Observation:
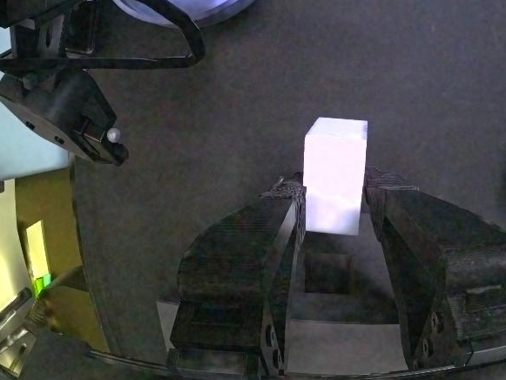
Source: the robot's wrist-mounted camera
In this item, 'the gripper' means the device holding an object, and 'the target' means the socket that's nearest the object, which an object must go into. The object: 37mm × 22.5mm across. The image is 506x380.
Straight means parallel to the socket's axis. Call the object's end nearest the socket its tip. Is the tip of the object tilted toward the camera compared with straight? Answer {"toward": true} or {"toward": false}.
{"toward": false}
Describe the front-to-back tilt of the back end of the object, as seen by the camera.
Leaning toward the camera
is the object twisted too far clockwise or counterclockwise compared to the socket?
clockwise
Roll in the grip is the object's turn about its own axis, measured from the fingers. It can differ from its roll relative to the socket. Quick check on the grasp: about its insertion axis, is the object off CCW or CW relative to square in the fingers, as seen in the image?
CW
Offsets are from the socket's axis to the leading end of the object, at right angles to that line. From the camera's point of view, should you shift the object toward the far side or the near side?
The near side
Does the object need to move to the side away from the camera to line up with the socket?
No
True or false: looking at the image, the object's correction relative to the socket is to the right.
False
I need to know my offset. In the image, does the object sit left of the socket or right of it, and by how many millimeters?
Right of it, 2 mm
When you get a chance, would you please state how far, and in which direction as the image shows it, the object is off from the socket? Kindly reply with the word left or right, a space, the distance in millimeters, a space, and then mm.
right 2 mm
